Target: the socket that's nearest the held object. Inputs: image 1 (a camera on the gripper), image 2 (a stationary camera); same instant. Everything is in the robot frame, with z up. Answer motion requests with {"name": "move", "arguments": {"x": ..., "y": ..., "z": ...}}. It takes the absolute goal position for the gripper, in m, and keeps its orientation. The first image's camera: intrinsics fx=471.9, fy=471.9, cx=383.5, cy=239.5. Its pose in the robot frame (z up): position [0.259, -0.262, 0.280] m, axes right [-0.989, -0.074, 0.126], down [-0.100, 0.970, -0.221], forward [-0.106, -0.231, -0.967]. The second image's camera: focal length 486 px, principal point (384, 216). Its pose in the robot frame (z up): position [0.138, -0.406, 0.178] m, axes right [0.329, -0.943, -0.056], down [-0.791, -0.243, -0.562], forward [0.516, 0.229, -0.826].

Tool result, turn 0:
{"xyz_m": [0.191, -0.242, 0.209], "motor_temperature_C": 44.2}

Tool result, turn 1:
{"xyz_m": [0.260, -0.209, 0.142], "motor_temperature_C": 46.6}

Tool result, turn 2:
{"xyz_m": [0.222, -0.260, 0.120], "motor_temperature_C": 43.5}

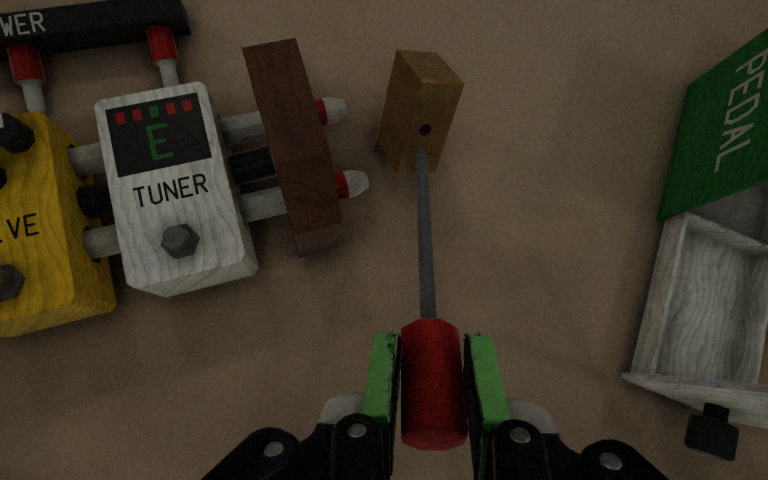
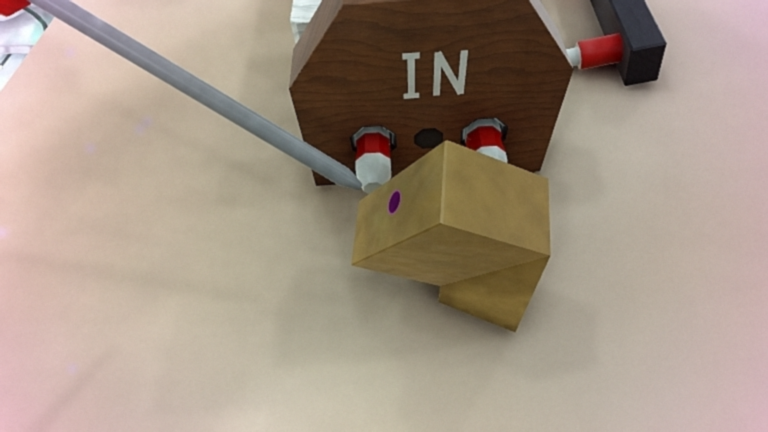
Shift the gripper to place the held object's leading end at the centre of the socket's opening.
{"name": "move", "arguments": {"x": 0.220, "y": -0.271, "z": 0.119}}
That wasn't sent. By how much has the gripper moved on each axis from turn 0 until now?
[0.031, -0.018, -0.089]
